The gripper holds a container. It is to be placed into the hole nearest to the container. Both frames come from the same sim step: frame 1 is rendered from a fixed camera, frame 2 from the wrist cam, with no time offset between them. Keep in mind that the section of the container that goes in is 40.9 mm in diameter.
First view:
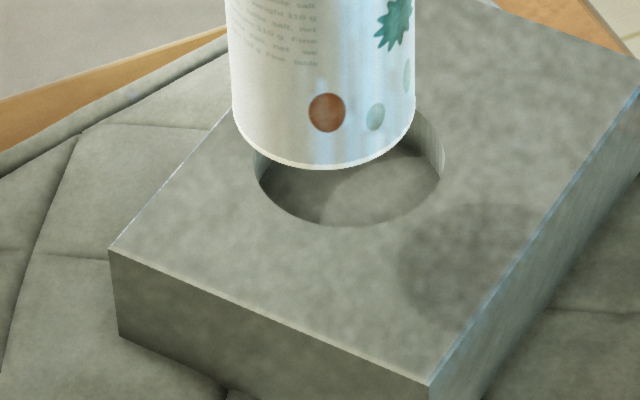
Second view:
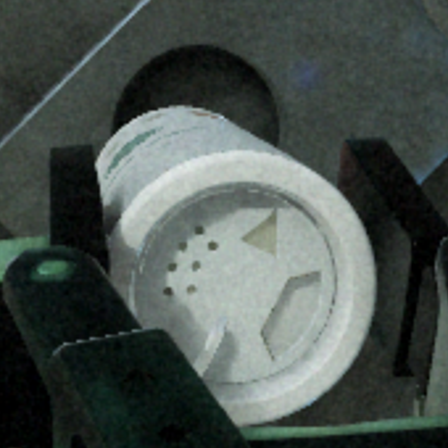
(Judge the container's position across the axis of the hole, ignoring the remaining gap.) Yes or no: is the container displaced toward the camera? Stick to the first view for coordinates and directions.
Yes
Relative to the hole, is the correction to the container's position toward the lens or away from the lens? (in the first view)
Away from the lens
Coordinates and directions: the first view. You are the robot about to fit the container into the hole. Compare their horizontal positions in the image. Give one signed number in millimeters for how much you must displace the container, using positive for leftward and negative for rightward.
-5.3 mm
